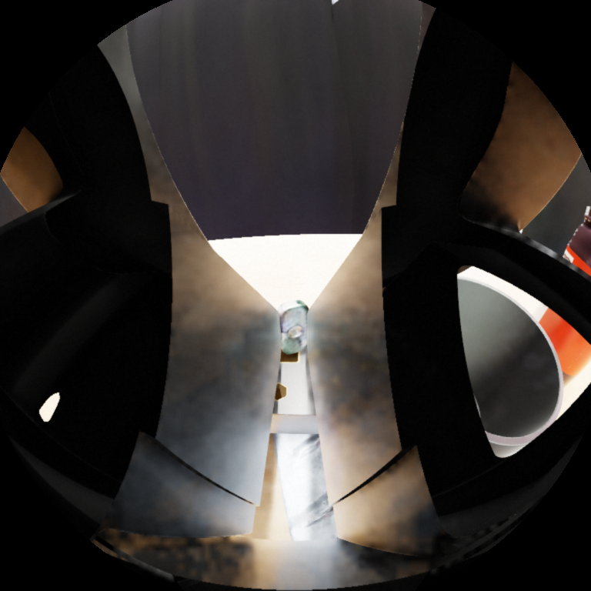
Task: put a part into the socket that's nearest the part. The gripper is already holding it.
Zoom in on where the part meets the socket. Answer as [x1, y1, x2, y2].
[250, 290, 360, 400]
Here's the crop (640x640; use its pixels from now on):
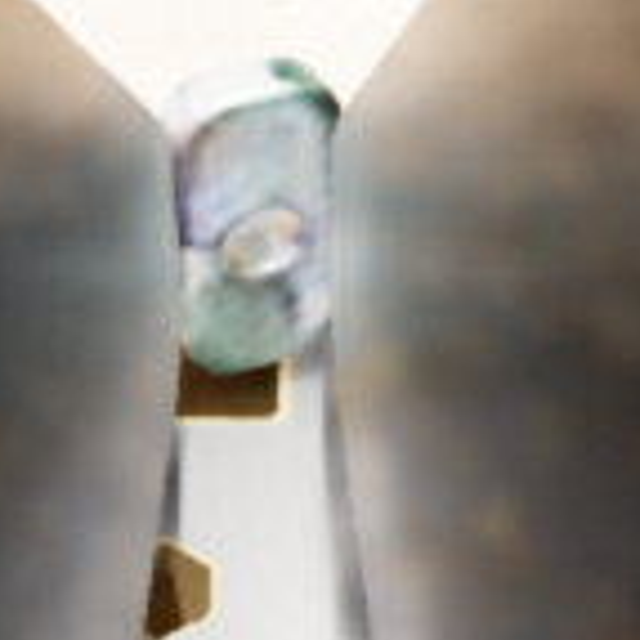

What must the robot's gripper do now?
Tilt the part's tail end 8.3° to the near side, pivoting on its leading end. Twist it 23.8° clockwise, as seen from its tail end. Shift the part 6.3 mm left. Then slide it straight in.

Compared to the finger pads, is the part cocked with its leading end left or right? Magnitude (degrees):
right, 0.2°

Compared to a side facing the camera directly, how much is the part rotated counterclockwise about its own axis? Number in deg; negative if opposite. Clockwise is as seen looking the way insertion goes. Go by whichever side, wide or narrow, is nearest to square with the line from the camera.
20.1

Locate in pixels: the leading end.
[257, 348]

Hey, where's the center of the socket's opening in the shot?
[181, 376]

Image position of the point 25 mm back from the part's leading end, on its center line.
[248, 83]

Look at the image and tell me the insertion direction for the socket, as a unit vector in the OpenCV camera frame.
[0.04, 0.78, 0.63]

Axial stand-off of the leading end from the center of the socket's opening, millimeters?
2.1 mm

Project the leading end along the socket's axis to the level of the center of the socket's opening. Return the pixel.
[258, 364]
